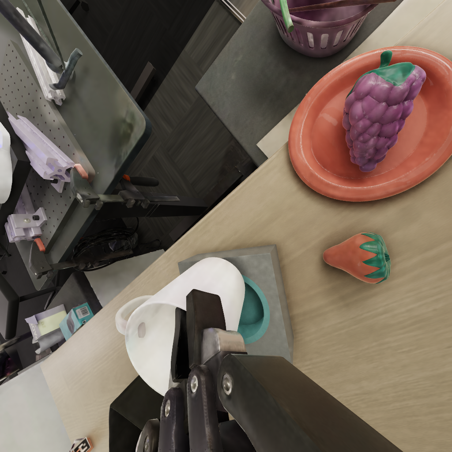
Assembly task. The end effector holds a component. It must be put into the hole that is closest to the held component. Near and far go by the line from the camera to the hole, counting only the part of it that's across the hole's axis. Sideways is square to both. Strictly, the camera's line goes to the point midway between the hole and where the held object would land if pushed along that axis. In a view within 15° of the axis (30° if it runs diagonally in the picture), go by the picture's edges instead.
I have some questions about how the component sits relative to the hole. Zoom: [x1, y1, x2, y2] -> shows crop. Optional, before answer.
[160, 200, 350, 390]
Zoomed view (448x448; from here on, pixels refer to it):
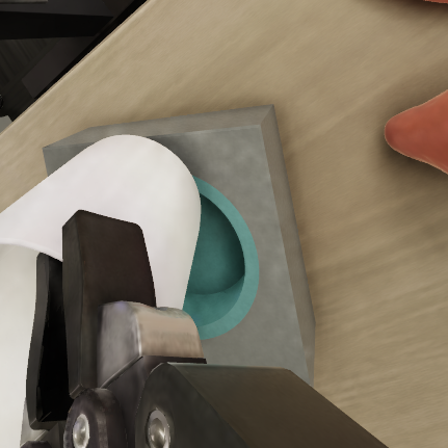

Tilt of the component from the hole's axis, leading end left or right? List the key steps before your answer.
Leading end at (133, 200)
10 mm back along its center line: (126, 212)
If it were straight, that would be at (123, 209)
The difference has a component of 3.9 px right
At about 2.31 px/mm, that's 3.9 / 2.31 = 1.7 mm
Its rear end leans asin(1.7 / 10) = 10° that way, so its leading end points left
Final answer: Left

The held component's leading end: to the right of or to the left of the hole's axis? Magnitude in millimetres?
29.3 mm left

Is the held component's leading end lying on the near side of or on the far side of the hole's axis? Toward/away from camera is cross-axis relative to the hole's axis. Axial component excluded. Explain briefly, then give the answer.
Leading end at (133, 200), hole at (172, 254)
Gap along the axis ≈ 6.9 mm
Pushed straight in, it lands at (139, 194)
Its miss has a component of 19.7 px to the near side
Scale that way ≈ 1.8 px/mm
Offset = 19.7 / 1.8 = 10.9 mm
Final answer: Near side

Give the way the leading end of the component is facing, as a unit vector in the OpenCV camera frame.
[0.27, -0.20, 0.94]

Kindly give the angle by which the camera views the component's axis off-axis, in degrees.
36

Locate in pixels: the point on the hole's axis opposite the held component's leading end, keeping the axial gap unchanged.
(167, 262)
